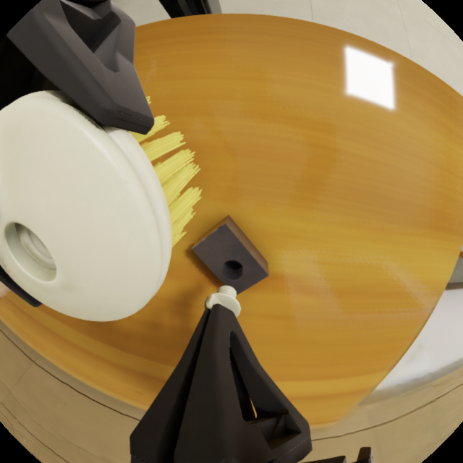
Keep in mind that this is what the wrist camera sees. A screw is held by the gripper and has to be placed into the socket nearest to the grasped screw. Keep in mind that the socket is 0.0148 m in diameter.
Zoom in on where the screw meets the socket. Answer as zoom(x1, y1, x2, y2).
zoom(200, 230, 300, 330)
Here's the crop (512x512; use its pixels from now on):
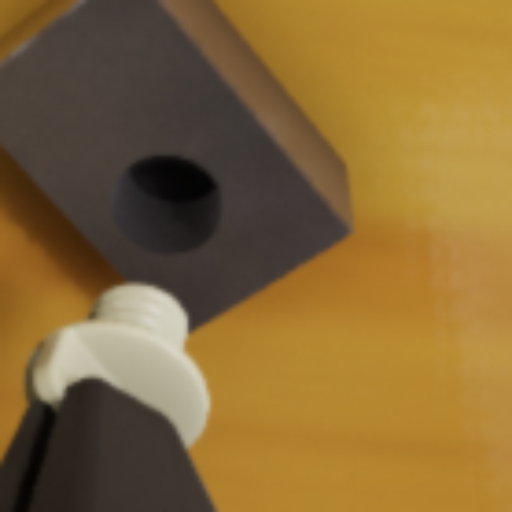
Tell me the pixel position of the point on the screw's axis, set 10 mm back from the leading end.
(125, 368)
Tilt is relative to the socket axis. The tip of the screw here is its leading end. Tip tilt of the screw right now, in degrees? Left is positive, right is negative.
-3.5°
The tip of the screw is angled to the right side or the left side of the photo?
It is angled to the right side.
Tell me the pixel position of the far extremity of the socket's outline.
(156, 253)
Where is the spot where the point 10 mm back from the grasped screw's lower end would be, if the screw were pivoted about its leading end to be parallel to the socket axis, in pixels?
(131, 369)
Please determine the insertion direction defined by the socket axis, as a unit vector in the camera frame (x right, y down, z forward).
[0.10, -0.32, 0.94]
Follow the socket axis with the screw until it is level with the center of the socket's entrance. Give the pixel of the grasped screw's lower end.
(157, 243)
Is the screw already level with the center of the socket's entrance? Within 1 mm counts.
no
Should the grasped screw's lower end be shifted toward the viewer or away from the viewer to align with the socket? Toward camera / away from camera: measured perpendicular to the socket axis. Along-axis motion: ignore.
toward
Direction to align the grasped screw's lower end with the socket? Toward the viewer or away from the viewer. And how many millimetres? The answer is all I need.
5.9 mm toward
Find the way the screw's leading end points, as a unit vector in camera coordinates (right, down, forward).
[0.16, -0.32, 0.93]
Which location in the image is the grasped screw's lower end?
(141, 317)
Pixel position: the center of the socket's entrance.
(166, 206)
